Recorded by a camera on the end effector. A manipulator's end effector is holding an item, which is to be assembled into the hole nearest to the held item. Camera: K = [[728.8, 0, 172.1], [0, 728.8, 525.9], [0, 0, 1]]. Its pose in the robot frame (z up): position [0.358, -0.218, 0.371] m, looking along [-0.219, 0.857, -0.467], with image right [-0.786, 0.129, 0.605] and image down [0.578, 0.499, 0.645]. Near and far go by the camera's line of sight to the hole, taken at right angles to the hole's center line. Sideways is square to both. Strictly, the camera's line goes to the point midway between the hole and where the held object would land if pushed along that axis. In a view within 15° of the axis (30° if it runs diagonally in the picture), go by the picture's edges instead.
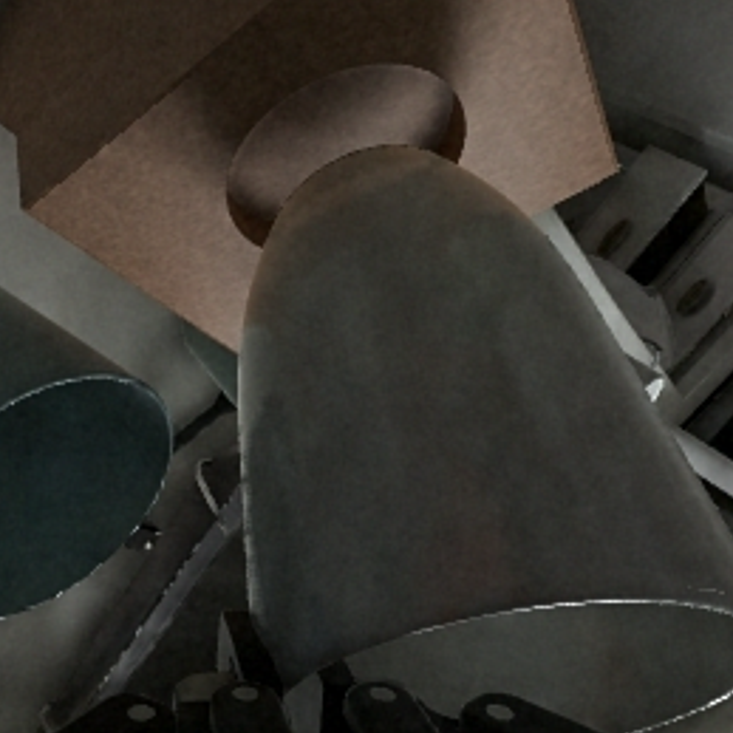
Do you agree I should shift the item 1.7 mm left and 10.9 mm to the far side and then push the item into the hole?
No. That move goes the wrong way. Tilt the item's back end 13.2 deg to the far side, pivoting on its leading end. Move the item 1.7 mm left and 10.9 mm to the near side. Then guide it straight in.

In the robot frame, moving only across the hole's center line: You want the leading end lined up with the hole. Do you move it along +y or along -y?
-y

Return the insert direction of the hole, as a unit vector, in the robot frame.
[-0.51, -0.19, -0.84]

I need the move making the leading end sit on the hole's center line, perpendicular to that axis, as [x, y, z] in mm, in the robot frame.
[5.1, -9.7, -0.9]

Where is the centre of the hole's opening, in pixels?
(342, 175)

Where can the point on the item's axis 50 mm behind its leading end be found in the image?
(400, 357)

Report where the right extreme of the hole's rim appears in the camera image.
(466, 124)

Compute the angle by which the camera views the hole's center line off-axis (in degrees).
48.0 deg

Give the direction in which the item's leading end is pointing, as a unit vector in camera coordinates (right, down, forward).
[-0.04, -0.84, 0.53]

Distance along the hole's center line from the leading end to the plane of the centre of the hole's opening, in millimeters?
17.5 mm

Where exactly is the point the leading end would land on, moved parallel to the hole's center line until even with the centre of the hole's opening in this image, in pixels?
(354, 196)

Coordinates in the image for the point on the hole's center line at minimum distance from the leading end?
(355, 220)

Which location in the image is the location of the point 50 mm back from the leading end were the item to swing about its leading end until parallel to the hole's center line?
(404, 381)
